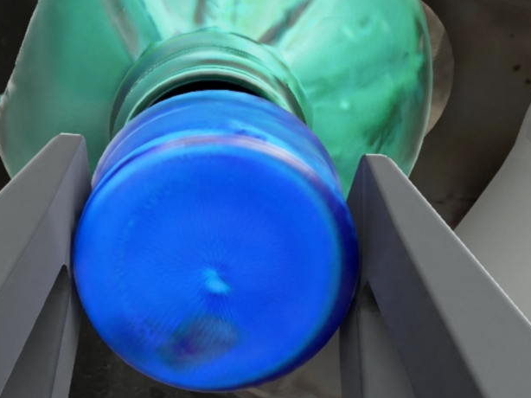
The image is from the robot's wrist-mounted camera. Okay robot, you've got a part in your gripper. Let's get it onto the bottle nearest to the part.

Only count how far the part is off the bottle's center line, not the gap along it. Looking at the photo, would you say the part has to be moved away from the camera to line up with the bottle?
No

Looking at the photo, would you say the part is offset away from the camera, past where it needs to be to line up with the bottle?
Yes

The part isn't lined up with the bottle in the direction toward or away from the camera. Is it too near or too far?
Too far
